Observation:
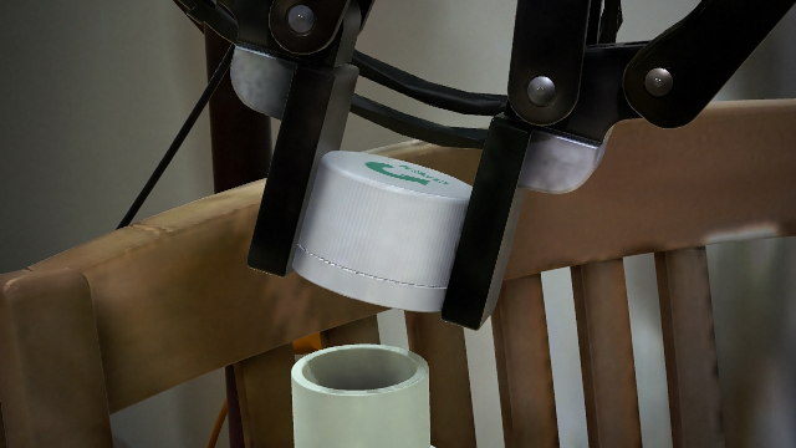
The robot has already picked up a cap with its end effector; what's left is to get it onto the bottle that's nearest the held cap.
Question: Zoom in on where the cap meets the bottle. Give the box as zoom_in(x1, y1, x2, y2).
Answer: zoom_in(190, 88, 550, 448)
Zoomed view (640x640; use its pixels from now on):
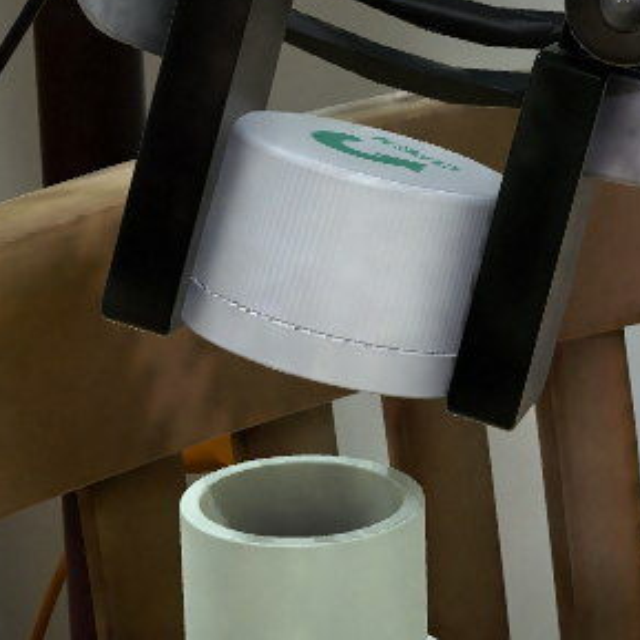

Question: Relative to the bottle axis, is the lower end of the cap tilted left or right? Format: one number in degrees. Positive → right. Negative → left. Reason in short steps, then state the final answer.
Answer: Lower end at (326,348)
20 mm back along its center line: (375,158)
If it were straight, that would be at (320,157)
The difference has a component of 55.0 px right
At about 10.07 px/mm, that's 55.0 / 10.07 = 5.5 mm
Its upper end leans asin(5.5 / 20) = 16° that way, so its lower end points left
=> -16

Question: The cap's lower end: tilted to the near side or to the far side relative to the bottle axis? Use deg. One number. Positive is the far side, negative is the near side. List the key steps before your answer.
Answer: If it were straight, the cap would be seen about 71° from end-on
It's seen about 77° from end-on
Its upper end leans 77 - 71 = 6° to the far side, so its lower end points to the near side
=> -6

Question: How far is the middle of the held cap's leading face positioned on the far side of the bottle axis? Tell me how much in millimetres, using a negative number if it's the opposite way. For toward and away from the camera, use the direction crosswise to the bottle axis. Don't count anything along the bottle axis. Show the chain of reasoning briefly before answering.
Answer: Lower end at (326,348), bottle at (302,497)
Gap along the axis ≈ 17.2 mm
Pushed straight on, it lands at (331,507)
Its miss has a component of 10.6 px to the near side
Scale that way ≈ 3.6 px/mm
Offset = 10.6 / 3.6 = 2.9 mm
=> -2.9
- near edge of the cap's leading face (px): (332,386)
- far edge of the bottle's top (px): (301,453)
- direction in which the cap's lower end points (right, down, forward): [-0.25, 0.95, 0.19]
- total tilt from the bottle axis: 17°
